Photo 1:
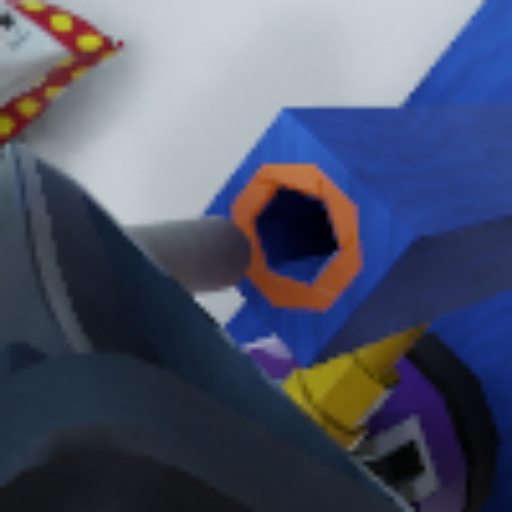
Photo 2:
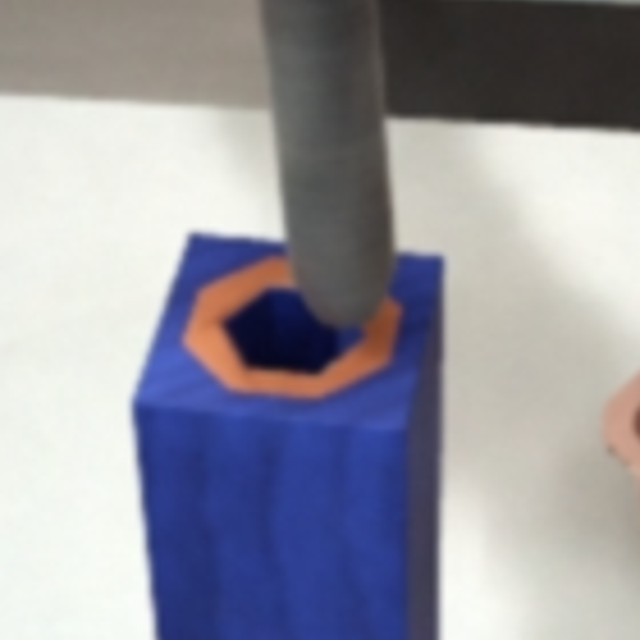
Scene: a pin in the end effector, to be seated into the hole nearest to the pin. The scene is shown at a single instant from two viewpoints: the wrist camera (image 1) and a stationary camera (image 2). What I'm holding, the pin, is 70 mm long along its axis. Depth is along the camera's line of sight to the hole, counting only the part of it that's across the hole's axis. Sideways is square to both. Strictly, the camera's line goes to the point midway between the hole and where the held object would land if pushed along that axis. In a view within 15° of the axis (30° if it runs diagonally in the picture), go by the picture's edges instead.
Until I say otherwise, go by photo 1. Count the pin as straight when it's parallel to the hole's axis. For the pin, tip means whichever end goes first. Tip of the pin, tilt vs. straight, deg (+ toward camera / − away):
-4°
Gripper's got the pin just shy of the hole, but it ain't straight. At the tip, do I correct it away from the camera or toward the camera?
Toward
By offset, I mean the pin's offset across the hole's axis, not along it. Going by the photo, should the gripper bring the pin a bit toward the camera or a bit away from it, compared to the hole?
A bit toward the camera, 7 mm.
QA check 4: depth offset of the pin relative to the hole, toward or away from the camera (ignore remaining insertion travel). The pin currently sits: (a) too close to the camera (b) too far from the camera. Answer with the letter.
b
